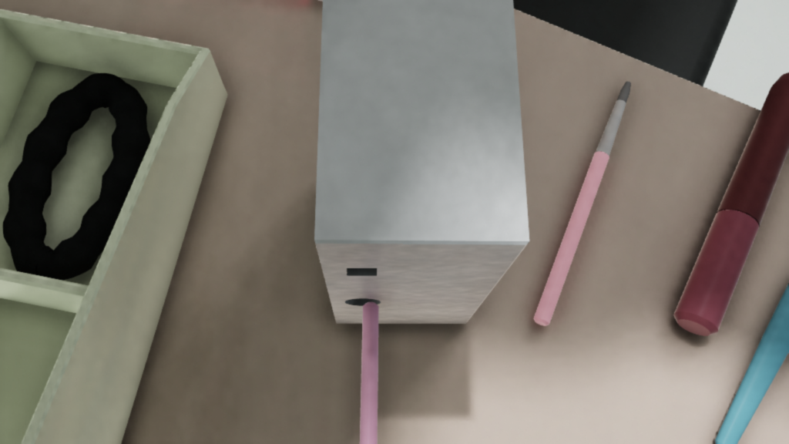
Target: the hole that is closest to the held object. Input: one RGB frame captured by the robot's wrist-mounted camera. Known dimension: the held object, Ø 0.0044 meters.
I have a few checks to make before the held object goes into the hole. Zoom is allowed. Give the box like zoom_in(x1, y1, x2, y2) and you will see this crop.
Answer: zoom_in(300, 270, 450, 420)
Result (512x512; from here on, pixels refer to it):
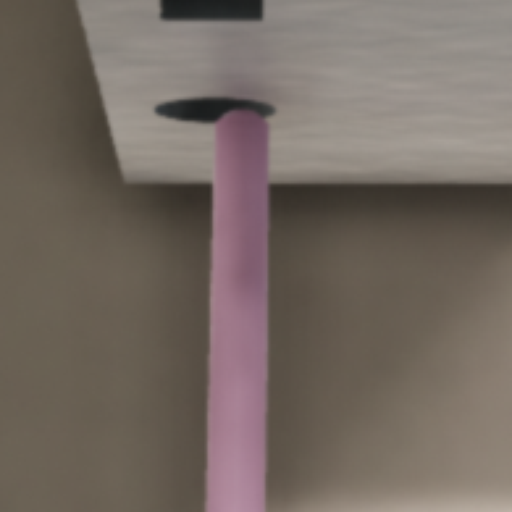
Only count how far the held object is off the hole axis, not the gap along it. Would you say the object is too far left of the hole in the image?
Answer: No
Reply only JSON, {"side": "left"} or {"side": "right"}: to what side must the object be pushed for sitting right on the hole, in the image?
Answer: {"side": "left"}
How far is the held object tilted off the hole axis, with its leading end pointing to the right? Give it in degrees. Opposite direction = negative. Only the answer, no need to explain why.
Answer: 1
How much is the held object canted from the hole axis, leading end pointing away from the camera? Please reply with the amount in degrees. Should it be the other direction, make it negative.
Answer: 10
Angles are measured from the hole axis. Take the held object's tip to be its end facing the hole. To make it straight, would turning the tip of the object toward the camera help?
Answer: Yes
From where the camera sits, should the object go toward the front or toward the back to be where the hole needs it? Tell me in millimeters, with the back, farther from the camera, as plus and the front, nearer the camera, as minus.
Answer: +4.3 mm
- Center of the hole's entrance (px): [215, 110]
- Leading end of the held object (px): [242, 115]
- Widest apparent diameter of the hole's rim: 122 px
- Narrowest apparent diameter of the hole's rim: 25 px
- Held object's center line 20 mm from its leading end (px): [238, 359]
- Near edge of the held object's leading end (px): [242, 105]
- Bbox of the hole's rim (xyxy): [154, 97, 276, 122]
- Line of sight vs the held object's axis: 68°
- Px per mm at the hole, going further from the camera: 2.5
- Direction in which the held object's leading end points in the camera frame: [0.00, -0.88, 0.48]
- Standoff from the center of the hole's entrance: 1.3 mm
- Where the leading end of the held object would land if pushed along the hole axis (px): [242, 99]
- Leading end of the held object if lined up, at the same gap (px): [215, 126]
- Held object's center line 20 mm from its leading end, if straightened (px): [240, 368]
